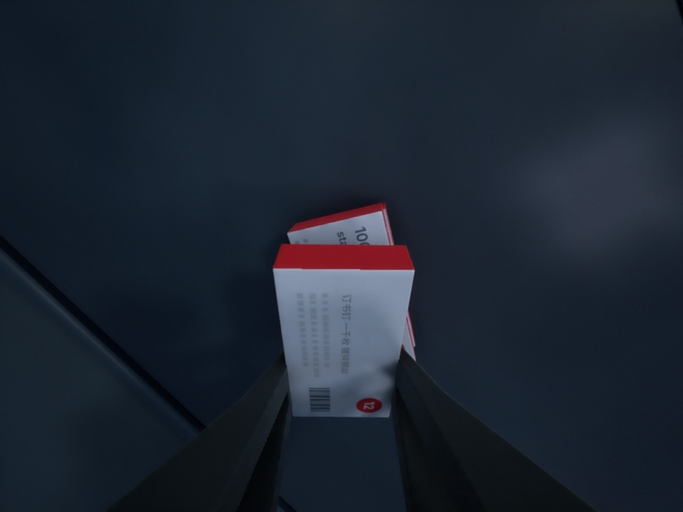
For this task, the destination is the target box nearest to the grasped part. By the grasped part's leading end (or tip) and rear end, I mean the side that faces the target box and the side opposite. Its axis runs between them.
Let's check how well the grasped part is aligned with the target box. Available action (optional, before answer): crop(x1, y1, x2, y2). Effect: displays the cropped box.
crop(210, 100, 520, 410)
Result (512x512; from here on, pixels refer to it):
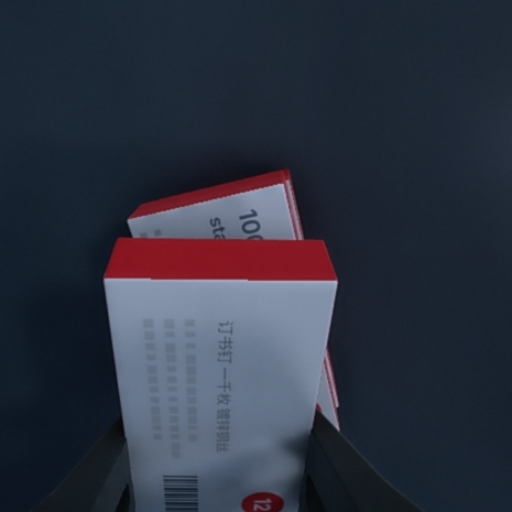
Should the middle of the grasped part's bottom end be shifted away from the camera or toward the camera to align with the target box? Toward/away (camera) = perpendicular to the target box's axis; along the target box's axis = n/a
toward
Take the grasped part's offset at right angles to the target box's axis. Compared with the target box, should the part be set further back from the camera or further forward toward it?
Further forward
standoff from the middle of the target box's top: 16 mm
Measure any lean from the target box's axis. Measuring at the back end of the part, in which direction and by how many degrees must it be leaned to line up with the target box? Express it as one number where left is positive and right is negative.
+7.8°
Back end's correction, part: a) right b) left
b
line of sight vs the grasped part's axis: 45.9°
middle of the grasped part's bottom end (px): [218, 375]
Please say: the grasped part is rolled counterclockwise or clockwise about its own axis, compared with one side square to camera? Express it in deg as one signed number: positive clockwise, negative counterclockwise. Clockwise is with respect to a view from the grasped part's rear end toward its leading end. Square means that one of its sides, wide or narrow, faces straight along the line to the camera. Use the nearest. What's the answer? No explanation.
0.6
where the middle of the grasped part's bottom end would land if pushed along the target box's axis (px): [225, 335]
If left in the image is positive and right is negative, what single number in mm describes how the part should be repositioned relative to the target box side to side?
-3 mm
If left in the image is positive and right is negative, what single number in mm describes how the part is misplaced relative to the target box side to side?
+3 mm
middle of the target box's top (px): [240, 333]
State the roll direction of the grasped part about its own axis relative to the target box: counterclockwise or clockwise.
clockwise
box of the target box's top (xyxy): [123, 180, 342, 452]
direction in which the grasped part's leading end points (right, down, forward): [0.00, -0.53, 0.85]
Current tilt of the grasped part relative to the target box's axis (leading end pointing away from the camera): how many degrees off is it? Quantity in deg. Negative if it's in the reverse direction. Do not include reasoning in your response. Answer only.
-9.5
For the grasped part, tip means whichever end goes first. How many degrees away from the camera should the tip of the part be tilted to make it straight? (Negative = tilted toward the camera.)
9.5°
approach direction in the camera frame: [0.12, -0.37, 0.92]
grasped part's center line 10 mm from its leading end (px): [218, 413]
